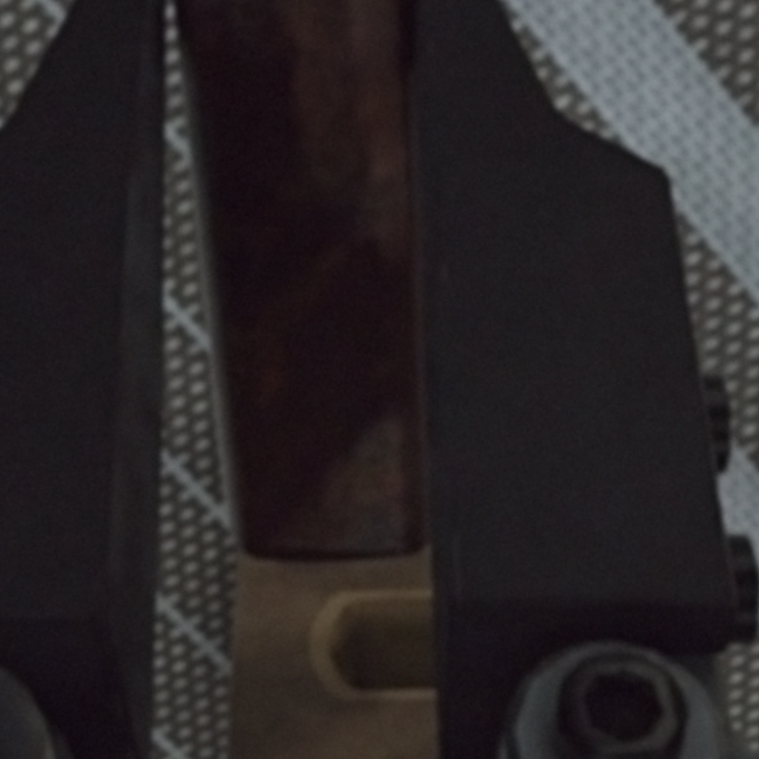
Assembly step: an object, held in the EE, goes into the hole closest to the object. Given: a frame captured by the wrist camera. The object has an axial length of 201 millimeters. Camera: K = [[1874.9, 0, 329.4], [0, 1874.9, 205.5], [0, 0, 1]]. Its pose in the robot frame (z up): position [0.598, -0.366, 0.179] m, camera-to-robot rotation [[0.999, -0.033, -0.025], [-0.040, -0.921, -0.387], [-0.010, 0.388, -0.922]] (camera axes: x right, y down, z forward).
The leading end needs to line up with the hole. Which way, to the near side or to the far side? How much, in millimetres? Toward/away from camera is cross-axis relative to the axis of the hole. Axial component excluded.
1.9 mm to the far side
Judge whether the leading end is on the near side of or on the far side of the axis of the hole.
near side
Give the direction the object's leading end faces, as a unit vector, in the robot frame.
[0.01, -0.97, -0.25]
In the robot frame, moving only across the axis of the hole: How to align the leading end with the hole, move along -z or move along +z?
-z
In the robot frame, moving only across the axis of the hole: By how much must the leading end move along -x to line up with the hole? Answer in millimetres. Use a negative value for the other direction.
-8.2
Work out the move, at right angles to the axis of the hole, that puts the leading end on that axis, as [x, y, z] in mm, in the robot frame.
[8.2, 0.5, -1.8]
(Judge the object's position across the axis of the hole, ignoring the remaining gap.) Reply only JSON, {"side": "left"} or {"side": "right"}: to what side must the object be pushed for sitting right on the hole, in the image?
{"side": "right"}
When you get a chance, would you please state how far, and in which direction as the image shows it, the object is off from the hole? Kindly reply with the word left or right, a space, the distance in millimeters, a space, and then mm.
left 8.2 mm
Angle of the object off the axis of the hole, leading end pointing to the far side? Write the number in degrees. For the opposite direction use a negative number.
0
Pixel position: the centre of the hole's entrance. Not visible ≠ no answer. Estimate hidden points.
(432, 642)
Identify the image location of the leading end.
(335, 531)
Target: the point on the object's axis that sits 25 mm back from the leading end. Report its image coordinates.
(320, 306)
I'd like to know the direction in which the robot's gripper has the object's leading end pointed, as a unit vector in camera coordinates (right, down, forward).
[0.05, 0.80, 0.60]
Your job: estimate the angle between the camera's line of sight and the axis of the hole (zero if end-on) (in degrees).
40
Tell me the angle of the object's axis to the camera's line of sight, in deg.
43
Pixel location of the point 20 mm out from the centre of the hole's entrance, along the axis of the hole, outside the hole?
(430, 485)
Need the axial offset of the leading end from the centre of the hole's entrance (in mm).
16.8
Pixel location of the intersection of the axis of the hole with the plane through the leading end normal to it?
(430, 512)
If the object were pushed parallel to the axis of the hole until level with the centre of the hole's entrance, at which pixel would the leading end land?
(342, 661)
